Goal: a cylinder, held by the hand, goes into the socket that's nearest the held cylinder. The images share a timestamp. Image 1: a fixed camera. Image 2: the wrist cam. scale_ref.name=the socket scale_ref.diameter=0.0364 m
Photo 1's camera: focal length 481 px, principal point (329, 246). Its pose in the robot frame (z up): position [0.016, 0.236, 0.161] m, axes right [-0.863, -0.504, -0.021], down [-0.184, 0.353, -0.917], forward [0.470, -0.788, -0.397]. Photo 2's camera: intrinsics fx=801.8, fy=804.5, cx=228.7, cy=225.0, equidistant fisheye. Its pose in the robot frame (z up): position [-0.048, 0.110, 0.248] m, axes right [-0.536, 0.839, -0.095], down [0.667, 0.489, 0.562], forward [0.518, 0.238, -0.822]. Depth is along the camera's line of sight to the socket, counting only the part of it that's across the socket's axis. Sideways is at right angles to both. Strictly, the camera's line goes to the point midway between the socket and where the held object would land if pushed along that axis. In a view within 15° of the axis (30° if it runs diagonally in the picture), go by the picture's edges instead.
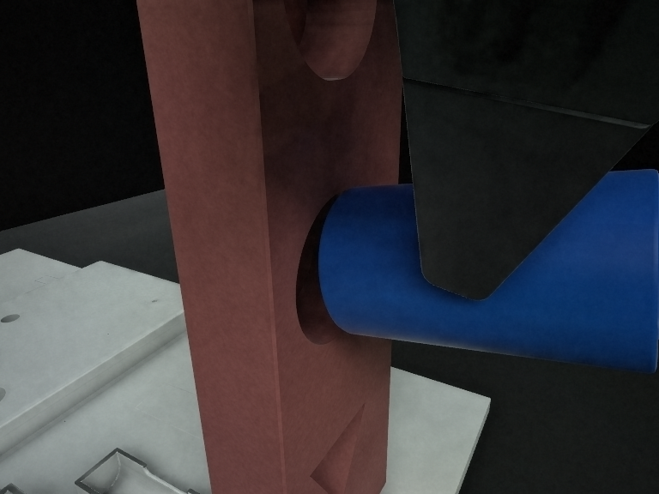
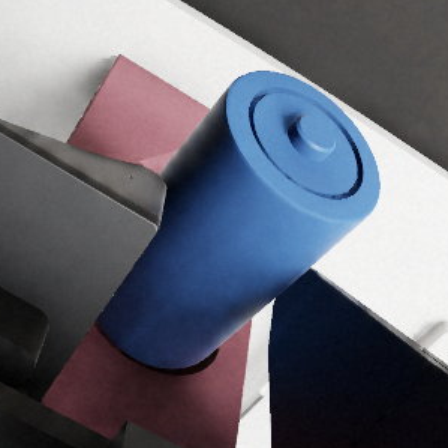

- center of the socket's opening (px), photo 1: (338, 268)
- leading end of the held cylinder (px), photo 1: (356, 260)
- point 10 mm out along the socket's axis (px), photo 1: (377, 277)
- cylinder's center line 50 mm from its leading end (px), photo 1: (605, 268)
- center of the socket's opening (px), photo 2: (153, 308)
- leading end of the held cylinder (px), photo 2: (155, 301)
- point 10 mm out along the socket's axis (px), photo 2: (175, 280)
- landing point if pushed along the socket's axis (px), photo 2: (146, 312)
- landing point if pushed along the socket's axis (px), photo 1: (341, 256)
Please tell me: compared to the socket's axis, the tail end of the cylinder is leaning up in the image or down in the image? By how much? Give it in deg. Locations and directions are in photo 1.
up, 9.0 deg
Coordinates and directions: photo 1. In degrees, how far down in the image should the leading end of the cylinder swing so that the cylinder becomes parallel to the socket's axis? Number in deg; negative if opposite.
-9.0
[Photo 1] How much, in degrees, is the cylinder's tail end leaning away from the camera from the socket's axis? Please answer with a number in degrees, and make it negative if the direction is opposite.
-5.9
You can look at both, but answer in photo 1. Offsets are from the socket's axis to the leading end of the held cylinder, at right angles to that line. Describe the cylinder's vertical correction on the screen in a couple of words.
Move it down
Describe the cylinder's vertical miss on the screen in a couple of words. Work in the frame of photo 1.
Too far up
